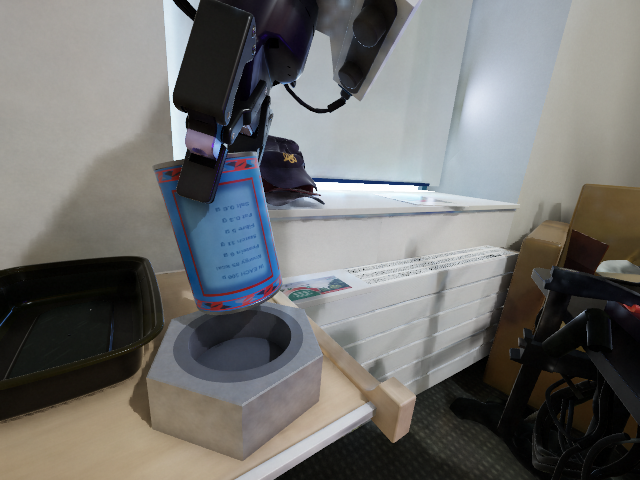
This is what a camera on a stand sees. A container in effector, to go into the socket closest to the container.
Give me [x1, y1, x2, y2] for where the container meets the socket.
[70, 190, 340, 460]
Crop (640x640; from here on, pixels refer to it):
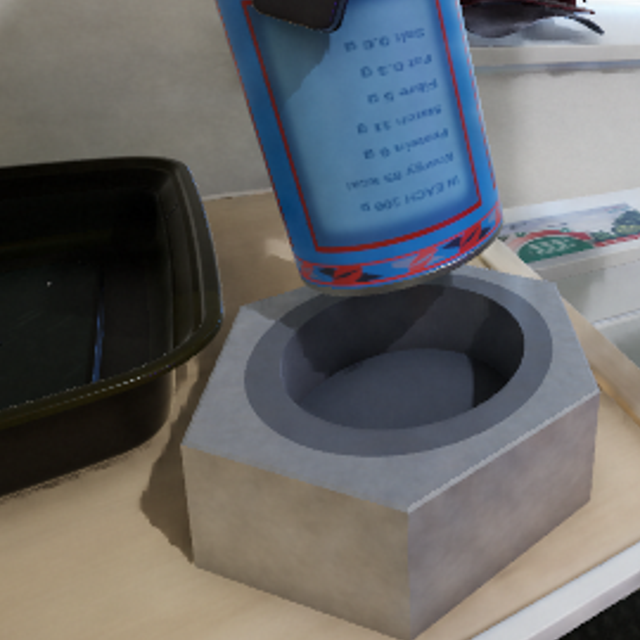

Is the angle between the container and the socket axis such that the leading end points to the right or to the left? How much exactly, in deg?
12.4 degrees right

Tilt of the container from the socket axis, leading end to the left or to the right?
right

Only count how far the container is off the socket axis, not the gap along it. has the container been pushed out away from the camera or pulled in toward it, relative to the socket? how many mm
pushed out away from the camera, 28.3 mm

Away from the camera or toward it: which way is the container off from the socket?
away
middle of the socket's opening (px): (408, 344)
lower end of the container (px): (405, 241)
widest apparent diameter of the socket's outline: 247 px
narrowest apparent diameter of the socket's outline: 142 px
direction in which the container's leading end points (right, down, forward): [0.15, 0.95, 0.28]
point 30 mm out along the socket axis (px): (407, 265)
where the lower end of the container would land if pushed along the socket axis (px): (405, 300)
